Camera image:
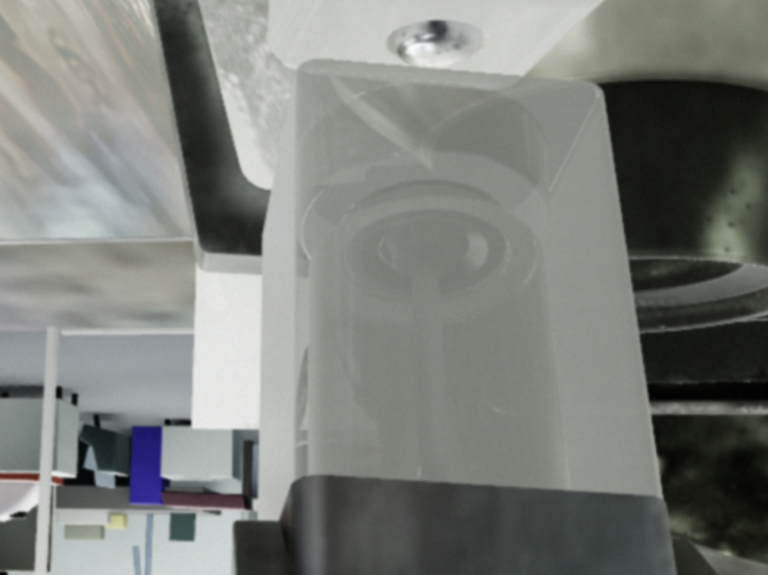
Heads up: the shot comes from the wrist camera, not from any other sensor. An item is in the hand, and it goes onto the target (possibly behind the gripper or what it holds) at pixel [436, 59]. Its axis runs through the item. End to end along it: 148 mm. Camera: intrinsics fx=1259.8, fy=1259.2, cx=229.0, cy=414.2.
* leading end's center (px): [419, 167]
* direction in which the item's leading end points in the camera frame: [0.03, -0.88, 0.47]
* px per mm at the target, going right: 6.3
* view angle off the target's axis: 67°
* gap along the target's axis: 15.5 mm
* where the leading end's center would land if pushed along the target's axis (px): [419, 76]

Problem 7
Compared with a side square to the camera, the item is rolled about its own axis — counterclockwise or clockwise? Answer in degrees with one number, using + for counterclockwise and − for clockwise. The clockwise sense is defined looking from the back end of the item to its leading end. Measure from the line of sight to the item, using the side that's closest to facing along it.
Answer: -15

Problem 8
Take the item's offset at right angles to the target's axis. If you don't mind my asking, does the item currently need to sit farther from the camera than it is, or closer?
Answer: closer

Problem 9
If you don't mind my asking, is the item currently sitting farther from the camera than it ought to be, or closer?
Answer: farther

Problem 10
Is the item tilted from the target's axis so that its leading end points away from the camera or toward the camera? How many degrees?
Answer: 21° away

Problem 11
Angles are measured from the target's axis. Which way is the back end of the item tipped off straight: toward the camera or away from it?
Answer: The back end is tipped toward the camera.

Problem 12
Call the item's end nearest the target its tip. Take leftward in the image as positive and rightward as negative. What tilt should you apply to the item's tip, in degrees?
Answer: -3°

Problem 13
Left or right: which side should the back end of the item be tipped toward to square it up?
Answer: Left
